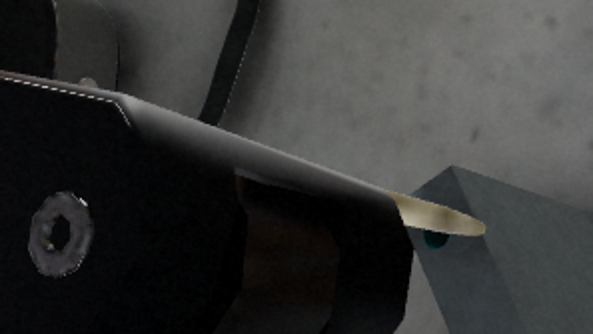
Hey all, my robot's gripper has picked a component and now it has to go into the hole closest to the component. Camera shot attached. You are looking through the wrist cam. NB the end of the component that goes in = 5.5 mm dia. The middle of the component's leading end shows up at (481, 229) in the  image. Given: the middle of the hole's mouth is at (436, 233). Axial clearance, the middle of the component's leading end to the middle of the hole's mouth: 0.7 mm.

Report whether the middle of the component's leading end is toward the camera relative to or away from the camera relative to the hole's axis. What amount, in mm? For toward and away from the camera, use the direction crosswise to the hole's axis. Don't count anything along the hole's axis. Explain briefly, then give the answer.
Leading end at (481, 229), hole at (436, 233)
Gap along the axis ≈ 0.7 mm
Pushed straight in, it lands at (483, 229)
Its miss has a component of 43.4 px toward the camera
Scale that way ≈ 3.99 px/mm
Offset = 43.4 / 3.99 = 10.9 mm
Answer: toward, 10.9 mm
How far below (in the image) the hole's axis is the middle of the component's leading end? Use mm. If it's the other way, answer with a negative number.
-3.7
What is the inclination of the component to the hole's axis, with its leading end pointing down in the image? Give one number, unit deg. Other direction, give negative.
-2
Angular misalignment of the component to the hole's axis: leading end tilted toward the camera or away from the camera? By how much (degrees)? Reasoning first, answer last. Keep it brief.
If it were straight, the component would be seen about 37° from end-on
It's seen about 29° from end-on
Its tail end leans 37 - 29 = 8° toward the camera, so its leading end points away from the camera
Answer: away, 8°
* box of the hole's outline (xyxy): [424, 218, 449, 248]
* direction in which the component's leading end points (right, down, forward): [0.73, 0.16, 0.67]
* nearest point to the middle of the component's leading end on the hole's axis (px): (434, 233)
